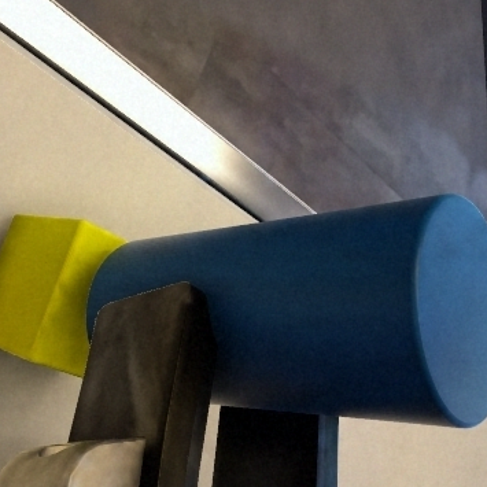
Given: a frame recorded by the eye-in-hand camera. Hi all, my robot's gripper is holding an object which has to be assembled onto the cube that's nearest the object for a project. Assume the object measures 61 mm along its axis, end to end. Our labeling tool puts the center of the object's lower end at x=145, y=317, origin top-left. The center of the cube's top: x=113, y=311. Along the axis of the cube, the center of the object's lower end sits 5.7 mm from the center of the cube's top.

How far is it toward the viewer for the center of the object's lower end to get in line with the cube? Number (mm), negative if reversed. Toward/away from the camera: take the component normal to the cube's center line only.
3.5
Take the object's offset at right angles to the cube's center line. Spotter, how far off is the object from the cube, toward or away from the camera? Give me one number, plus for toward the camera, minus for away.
-3.5 mm
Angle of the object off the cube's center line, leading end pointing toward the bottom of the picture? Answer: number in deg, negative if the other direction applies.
10
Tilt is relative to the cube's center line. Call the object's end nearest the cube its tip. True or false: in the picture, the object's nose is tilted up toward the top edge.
False
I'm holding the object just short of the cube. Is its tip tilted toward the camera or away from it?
Toward the camera.
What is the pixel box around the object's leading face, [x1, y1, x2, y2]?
[84, 239, 197, 397]
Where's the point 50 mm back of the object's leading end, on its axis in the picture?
x=392, y=314
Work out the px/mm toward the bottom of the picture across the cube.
5.2
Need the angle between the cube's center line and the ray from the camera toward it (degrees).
37 degrees
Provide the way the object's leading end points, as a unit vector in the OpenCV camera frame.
[-0.69, 0.09, 0.71]
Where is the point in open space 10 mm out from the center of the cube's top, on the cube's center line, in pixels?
x=145, y=319
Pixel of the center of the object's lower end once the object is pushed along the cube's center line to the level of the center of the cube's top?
x=127, y=312
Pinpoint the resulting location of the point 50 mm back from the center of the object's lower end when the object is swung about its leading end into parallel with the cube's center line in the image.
x=374, y=372
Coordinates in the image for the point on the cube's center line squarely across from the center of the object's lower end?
x=130, y=315
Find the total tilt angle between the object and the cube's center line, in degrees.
10 degrees
